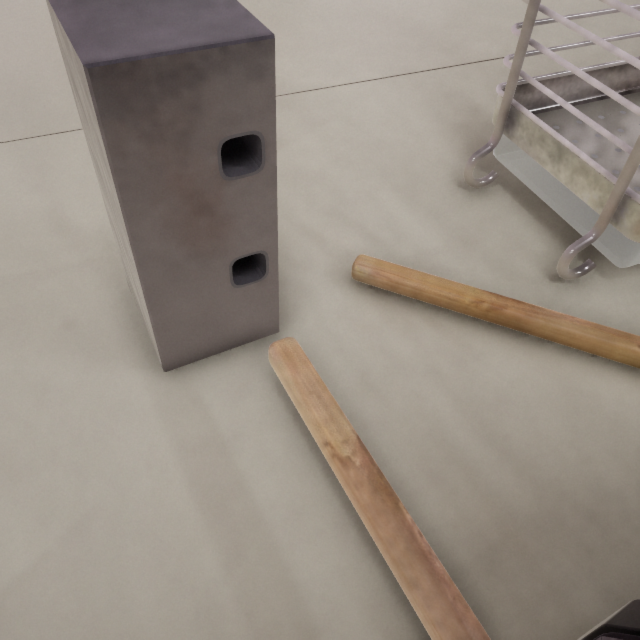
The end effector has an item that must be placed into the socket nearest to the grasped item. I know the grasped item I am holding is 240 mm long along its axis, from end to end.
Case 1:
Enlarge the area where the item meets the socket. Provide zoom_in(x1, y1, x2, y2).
zoom_in(130, 180, 400, 450)
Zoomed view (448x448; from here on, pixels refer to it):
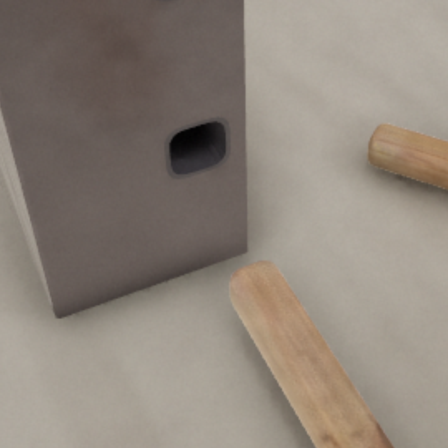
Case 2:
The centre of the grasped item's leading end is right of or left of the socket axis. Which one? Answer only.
Left
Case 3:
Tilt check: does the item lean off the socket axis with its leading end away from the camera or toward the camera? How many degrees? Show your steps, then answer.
If it were straight, the item would be seen about 54° from end-on
It's seen about 55° from end-on
Its back end leans 55 - 54 = 1° away from the camera, so its leading end points toward the camera
Answer: Toward, 1°
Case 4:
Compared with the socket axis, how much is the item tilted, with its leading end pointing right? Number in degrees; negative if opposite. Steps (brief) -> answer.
Leading end at (248, 276)
20 mm back along its center line: (315, 383)
If it were straight, that would be at (313, 383)
The difference has a component of 1.3 px right
At about 7.7 px/mm, that's 1.3 / 7.7 = 0.2 mm
Its back end leans asin(0.2 / 20) = 1° that way, so its leading end points left
Answer: -1
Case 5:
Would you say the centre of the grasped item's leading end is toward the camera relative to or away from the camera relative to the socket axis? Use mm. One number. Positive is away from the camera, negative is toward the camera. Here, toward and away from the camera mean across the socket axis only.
3.2
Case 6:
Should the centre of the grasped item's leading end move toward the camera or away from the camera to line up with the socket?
Toward
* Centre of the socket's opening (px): (198, 148)
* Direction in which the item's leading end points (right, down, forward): [-0.47, -0.67, 0.57]
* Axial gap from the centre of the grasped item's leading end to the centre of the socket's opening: 23.4 mm
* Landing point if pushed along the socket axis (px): (186, 172)
